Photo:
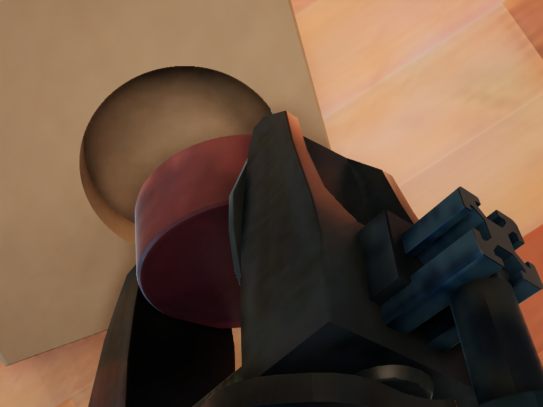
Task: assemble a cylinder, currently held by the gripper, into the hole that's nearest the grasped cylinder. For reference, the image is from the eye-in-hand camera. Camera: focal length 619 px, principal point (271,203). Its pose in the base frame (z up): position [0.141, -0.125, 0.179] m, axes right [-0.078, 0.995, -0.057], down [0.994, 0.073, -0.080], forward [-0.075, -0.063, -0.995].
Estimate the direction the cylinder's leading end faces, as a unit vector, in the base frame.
[-0.77, -0.26, -0.58]
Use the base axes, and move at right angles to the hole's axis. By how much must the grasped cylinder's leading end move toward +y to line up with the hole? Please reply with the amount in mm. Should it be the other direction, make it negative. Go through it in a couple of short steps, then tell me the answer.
Move to the right ≈ -8.3 mm, along [-0.30, 0.94, -0.13]
Move further from the camera ≈ -7.6 mm, along [0.81, 0.19, -0.55]
y: -8.3 × 0.94 + -7.6 × 0.19 = -9.2 mm
=> -9.2
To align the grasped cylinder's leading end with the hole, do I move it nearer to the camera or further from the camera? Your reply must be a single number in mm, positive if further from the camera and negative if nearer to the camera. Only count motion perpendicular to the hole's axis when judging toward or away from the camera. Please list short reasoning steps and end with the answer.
Leading end at (236,207), hole at (186,167)
Gap along the axis ≈ 7.8 mm
Pushed straight in, it lands at (231,190)
Its miss has a component of 32.5 px further from the camera
Scale that way ≈ 4.29 px/mm
Offset = 32.5 / 4.29 = 7.6 mm
=> -7.6
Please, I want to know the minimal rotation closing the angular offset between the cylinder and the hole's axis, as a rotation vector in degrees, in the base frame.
[3, -20, 5]
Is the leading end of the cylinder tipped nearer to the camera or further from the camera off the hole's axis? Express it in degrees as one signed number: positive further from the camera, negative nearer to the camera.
-21
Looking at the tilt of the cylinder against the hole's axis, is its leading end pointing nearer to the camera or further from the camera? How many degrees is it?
Nearer, 21°
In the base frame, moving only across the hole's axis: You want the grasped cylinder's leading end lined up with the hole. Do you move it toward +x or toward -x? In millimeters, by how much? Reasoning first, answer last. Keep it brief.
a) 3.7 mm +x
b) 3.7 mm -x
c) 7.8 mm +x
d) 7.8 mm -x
Move to the right ≈ -8.3 mm, along [-0.30, 0.94, -0.13]
Move further from the camera ≈ -7.6 mm, along [0.81, 0.19, -0.55]
x: -8.3 × -0.3 + -7.6 × 0.81 = -3.7 mm
=> b
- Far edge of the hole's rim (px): (207,252)
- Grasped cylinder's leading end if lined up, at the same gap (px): (188,183)
